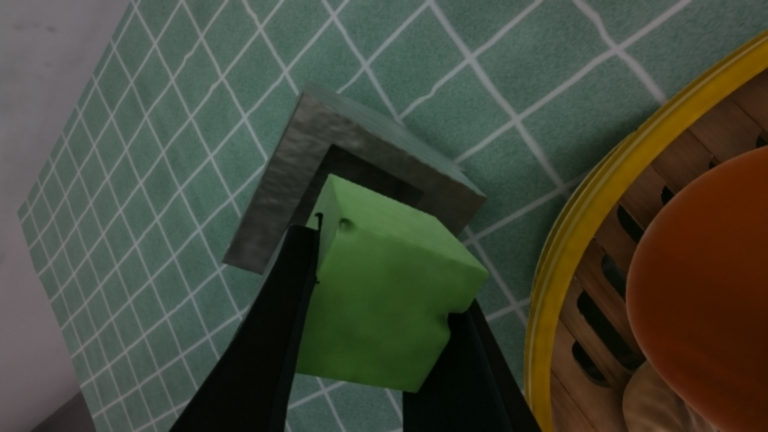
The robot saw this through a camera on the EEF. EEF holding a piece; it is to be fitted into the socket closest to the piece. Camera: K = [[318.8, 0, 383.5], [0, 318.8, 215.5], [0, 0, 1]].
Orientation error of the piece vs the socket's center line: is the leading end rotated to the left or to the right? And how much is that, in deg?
Left, 5°

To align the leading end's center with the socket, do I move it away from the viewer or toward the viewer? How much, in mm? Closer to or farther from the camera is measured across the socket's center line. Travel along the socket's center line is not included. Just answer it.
Away, 2 mm

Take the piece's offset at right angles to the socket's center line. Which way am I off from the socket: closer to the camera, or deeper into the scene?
Closer to the camera.

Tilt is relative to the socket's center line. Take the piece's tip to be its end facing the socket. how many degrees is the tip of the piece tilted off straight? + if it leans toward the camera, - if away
-7°

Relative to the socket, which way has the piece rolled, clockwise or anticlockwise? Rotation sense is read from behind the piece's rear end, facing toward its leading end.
Anticlockwise

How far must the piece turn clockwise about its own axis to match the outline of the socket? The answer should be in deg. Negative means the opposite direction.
4

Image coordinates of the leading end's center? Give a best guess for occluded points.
x=360, y=248

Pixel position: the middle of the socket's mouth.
x=354, y=213

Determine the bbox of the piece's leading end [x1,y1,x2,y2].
[280, 171, 436, 309]

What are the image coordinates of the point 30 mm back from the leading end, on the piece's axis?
x=386, y=316

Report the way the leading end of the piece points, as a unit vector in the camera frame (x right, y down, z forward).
[-0.24, -0.37, 0.90]

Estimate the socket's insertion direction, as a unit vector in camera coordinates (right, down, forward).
[-0.18, -0.49, 0.85]

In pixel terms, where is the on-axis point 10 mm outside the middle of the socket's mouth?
x=358, y=228

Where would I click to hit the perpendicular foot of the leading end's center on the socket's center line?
x=363, y=252

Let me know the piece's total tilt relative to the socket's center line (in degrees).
9°
